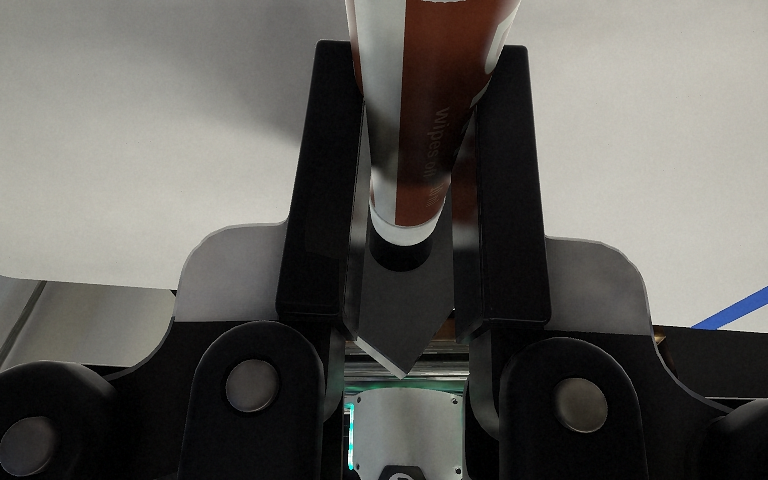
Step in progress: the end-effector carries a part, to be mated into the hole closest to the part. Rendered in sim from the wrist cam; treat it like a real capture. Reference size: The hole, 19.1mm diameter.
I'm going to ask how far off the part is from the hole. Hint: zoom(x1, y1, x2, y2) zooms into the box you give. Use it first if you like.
zoom(220, 0, 580, 360)
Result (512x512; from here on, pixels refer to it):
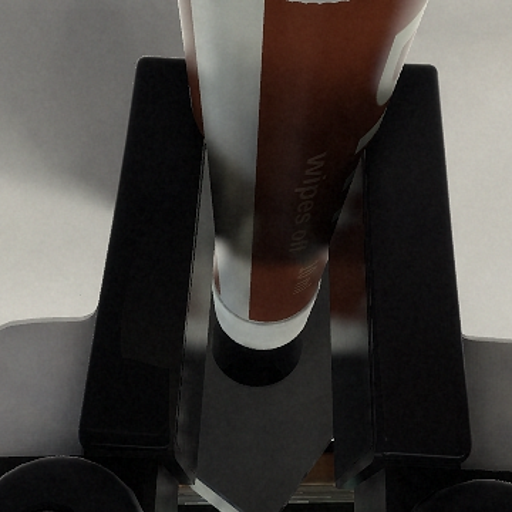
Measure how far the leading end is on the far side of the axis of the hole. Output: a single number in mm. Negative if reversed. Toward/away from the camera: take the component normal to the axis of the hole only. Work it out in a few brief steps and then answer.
Leading end at (262, 304), hole at (256, 342)
Gap along the axis ≈ 11.7 mm
Pushed straight in, it lands at (259, 326)
Its miss has a component of 16.0 px to the far side
Scale that way ≈ 4.47 px/mm
Offset = 16.0 / 4.47 = 3.6 mm
=> 3.6
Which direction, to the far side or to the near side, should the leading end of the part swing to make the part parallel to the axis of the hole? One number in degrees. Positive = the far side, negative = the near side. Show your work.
If it were straight, the part would be seen about 24° from end-on
It's seen about 17° from end-on
Its rear end leans 24 - 17 = 7° to the near side, so its leading end points to the far side
=> -7
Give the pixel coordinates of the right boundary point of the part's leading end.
(309, 309)
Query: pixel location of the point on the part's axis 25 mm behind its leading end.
(268, 254)
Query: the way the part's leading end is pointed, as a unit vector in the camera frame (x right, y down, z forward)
[0.01, 0.24, 0.97]
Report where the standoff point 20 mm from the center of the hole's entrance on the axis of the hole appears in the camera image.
(260, 303)
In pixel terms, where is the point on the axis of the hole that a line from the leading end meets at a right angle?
(258, 321)
